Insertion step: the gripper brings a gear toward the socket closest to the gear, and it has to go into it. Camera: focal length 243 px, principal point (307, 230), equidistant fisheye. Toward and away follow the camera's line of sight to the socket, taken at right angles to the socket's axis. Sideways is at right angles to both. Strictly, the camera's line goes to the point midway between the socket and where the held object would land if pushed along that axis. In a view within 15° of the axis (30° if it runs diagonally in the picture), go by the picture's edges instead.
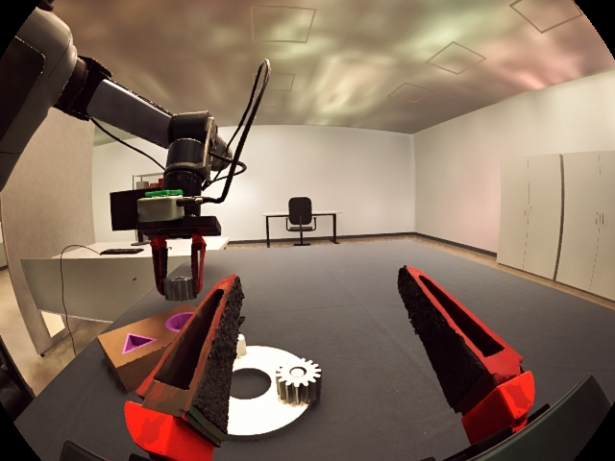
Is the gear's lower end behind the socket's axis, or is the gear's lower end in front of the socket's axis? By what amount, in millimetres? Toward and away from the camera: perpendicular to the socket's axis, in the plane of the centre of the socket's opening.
Hard to tell from this view: somewhere between 2 mm in front and 11 mm behind. I'd look again from closer, or from another side.

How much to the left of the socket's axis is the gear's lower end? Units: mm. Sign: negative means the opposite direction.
0

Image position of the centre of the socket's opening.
(185, 321)

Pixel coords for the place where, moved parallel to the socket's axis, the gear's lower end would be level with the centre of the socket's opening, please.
(185, 321)

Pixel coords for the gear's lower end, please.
(181, 298)

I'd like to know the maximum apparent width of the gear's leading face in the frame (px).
31 px

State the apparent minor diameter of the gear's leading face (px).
6 px

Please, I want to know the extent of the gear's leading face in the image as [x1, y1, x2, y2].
[165, 295, 196, 301]

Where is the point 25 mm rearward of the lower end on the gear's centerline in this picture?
(179, 278)

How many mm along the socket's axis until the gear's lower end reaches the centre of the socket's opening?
33 mm

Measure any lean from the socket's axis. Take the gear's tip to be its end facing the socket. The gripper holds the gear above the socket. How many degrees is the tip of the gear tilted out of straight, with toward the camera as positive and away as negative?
+10.2°

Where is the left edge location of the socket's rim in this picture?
(168, 323)

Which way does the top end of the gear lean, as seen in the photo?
Right
